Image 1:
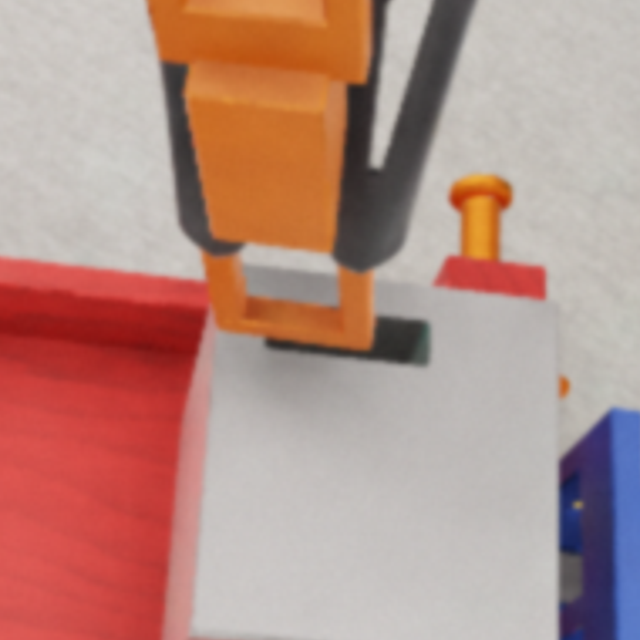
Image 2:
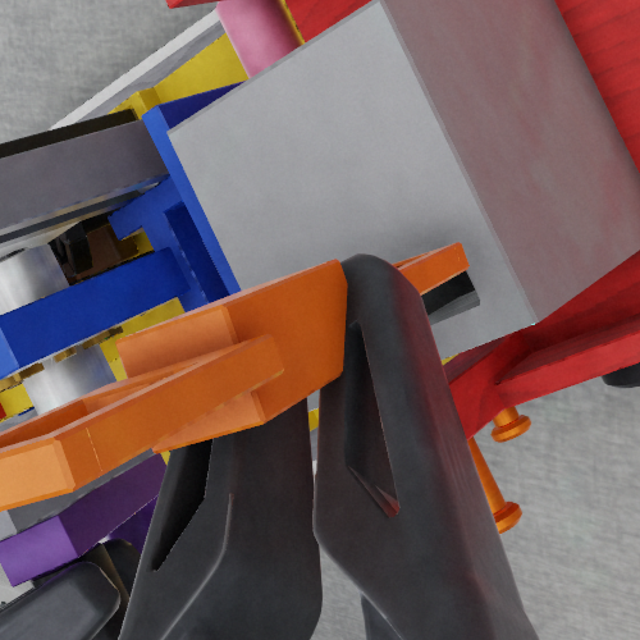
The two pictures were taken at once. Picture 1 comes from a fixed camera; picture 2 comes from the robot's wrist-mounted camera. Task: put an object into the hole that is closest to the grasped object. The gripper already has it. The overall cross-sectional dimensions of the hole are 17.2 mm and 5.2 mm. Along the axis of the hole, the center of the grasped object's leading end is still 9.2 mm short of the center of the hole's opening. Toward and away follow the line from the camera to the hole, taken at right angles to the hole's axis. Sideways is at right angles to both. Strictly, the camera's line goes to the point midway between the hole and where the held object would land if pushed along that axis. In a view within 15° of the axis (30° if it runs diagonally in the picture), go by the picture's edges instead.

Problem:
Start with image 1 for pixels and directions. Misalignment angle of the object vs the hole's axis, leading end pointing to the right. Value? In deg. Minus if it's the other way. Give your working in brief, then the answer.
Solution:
Leading end at (295, 327)
50 mm back along its center line: (261, 28)
If it were straight, that would be at (403, 28)
The difference has a component of 131.3 px to the left
At about 14.4 px/mm, that's 131.3 / 14.4 = 9.1 mm
Its back end leans asin(9.1 / 50) = 10° that way, so its leading end points to the right
Answer: 10
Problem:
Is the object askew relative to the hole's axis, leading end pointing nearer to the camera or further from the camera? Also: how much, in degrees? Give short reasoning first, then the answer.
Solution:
Leading end at (295, 327)
50 mm back along its center line: (261, 28)
If it were straight, that would be at (403, 28)
The difference has a component of 43.8 px nearer to the camera
At about 12.02 px/mm, that's 43.8 / 12.02 = 3.6 mm
Its back end leans asin(3.6 / 50) = 4° that way, so its leading end points further from the camera
Answer: Further, 4 deg
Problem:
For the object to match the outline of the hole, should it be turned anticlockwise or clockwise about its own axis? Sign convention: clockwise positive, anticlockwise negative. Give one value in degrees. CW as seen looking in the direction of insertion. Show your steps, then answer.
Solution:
Across its leading end, its midline runs from (219, 317) to (372, 338)
Matched to the hole, that would run from (218, 325) to (373, 330)
So it's rolled about 6° clockwise
Answer: -6
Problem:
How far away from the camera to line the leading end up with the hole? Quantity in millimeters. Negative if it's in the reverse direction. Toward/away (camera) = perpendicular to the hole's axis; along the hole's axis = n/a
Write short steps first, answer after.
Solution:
Image 1: leading end at (295, 327), hole at (348, 334)
Image 2: leading end at (402, 275), hole at (412, 308)
Let g be the gap along the axis, d the offset away from image 1's camera, and s the offset to the right in image 1
s ≈ -5.1 mm
In image 1 it looks -1.4 mm out along the axis: 0.45 g + 0.89 d + 0.03 s = -1.4
In image 2 it looks -3.7 mm across the axis (down is positive): 0.93 d - 0.38 s = -3.7
Solving: g = 9.2 mm, d = -6.1 mm
Answer: 6.1
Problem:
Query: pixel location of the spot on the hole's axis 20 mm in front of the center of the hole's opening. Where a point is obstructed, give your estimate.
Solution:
(386, 244)
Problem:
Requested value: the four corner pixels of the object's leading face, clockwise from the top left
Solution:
(222, 303), (374, 324), (370, 352), (216, 331)
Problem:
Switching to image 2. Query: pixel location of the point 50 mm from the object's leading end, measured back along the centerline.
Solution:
(169, 390)
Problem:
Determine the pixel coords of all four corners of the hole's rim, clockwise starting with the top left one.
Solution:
(347, 312), (462, 262), (482, 304), (366, 352)
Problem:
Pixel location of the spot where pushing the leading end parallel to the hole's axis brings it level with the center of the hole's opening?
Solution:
(441, 254)
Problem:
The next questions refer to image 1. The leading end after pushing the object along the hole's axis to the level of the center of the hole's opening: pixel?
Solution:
(281, 365)
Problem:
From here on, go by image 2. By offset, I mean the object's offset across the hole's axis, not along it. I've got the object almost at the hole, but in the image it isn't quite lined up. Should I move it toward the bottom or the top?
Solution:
bottom
